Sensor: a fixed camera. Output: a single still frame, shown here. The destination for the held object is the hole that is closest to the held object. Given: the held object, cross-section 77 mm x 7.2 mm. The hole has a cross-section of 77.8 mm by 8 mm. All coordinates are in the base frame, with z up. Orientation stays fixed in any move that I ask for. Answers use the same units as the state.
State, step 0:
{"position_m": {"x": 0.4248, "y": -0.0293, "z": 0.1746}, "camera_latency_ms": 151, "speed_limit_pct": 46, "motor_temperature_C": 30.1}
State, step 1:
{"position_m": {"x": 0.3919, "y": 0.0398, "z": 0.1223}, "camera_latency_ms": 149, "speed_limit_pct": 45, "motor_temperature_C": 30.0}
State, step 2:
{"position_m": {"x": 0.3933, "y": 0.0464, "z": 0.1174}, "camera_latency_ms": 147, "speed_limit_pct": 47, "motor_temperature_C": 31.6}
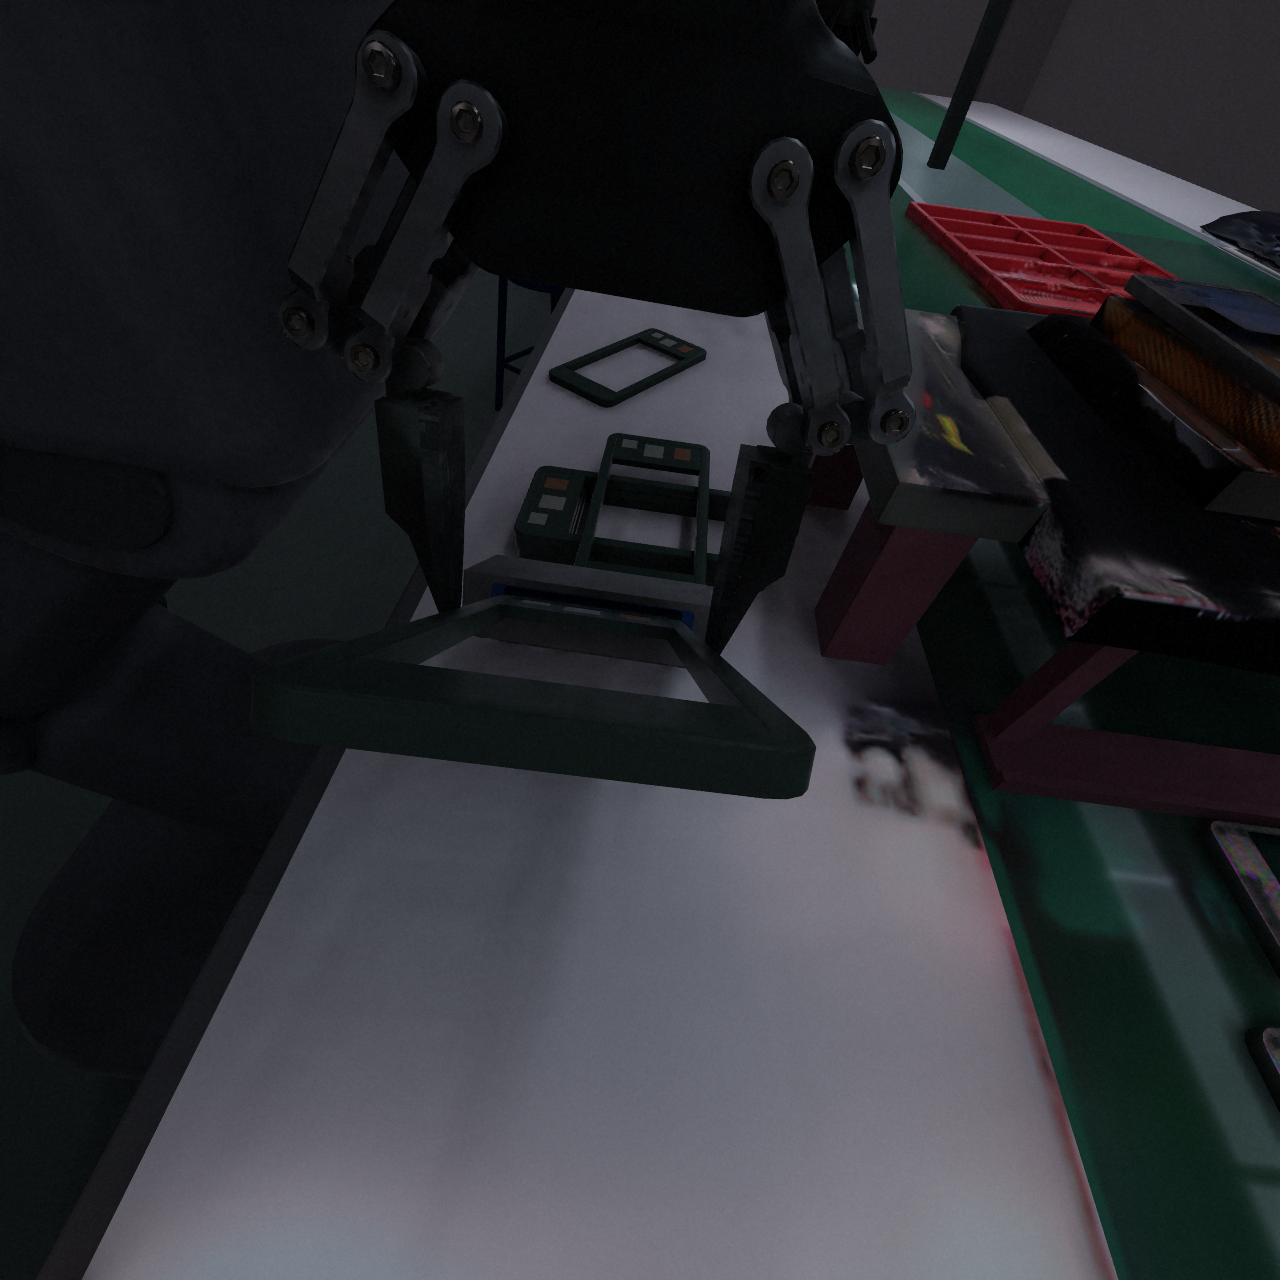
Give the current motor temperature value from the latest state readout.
31.6 C
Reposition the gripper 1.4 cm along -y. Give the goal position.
{"x": 0.3933, "y": 0.0324, "z": 0.1174}
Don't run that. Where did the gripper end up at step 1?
{"x": 0.3919, "y": 0.0398, "z": 0.1223}
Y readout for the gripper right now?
0.0464
